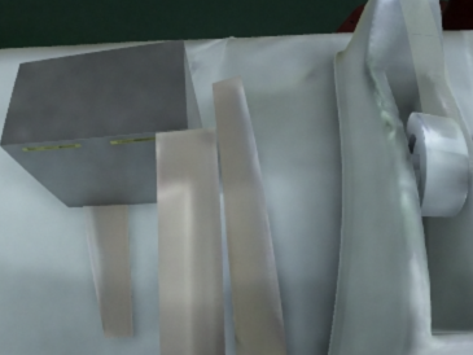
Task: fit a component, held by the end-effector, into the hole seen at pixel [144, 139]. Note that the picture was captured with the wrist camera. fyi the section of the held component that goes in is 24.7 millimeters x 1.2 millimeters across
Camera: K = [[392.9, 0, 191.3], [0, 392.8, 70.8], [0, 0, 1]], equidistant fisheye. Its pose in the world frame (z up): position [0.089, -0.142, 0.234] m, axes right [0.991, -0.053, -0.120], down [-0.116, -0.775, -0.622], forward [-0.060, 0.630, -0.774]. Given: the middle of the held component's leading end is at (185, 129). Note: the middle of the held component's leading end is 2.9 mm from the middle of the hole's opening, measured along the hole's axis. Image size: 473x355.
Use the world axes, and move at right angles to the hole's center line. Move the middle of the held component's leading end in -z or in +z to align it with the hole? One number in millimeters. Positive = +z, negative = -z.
-10.1

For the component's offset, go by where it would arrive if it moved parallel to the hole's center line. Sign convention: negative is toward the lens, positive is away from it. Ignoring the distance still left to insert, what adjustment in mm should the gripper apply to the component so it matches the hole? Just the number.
13.4

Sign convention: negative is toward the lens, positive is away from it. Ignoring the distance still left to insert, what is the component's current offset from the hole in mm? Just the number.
-13.4

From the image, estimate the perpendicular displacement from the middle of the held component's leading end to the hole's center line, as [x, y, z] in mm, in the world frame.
[-19.7, 0.0, -10.1]

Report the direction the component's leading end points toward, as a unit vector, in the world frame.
[0.01, 0.99, 0.11]

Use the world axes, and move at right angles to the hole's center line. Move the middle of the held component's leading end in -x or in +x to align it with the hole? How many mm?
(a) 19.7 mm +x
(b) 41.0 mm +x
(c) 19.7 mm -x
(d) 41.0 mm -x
c

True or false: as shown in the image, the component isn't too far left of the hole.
True

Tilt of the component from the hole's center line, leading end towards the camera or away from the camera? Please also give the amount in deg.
Towards, 6 degrees

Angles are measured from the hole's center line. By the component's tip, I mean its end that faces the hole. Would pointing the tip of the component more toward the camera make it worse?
Yes

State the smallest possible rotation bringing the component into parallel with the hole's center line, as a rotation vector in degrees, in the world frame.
[-6, 0, 1]

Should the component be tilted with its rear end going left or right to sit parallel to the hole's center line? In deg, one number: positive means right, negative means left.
0

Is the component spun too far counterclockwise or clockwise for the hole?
Clockwise

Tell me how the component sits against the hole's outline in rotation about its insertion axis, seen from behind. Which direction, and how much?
Clockwise, 5 degrees
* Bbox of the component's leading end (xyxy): [155, 126, 215, 131]
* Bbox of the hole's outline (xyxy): [116, 135, 173, 143]
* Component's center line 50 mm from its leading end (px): (191, 250)
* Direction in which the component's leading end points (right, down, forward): [-0.05, -0.84, 0.54]
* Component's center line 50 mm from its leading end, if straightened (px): (191, 248)
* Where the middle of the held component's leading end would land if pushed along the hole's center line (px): (185, 123)
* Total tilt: 6 degrees
